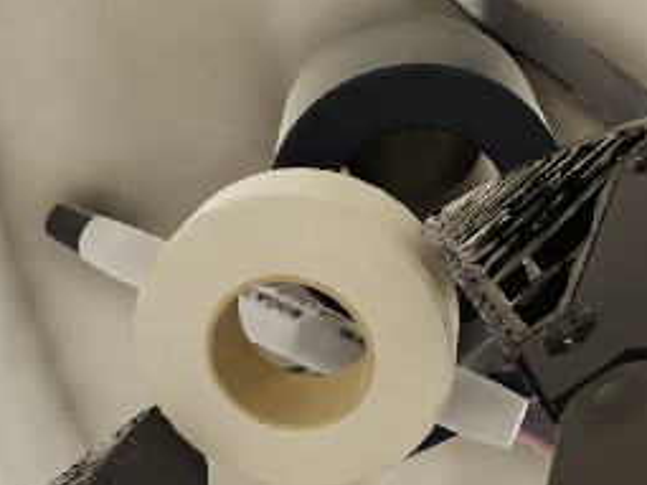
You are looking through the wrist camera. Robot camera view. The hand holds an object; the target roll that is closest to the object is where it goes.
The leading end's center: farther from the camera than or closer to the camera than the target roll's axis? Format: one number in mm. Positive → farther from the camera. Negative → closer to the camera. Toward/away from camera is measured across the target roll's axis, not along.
6.0
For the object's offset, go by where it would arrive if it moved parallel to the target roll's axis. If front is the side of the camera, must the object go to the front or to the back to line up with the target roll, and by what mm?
To the front, 6.0 mm.
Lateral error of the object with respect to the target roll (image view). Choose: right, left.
Left
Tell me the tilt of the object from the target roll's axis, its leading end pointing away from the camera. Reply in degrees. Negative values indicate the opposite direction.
10
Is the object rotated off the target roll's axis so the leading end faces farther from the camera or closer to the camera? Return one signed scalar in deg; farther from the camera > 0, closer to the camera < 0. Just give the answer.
10
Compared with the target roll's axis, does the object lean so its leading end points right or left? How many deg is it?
7 degrees right
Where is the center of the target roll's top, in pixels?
(418, 211)
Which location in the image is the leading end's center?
(308, 311)
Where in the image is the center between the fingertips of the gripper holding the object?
(307, 331)
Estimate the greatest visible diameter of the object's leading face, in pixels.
297
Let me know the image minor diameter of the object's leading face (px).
267
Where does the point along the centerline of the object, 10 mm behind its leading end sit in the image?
(296, 338)
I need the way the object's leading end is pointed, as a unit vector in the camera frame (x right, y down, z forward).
[0.19, -0.28, 0.94]
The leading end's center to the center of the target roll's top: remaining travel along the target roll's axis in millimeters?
23.5 mm
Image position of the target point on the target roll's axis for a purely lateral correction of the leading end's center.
(424, 280)
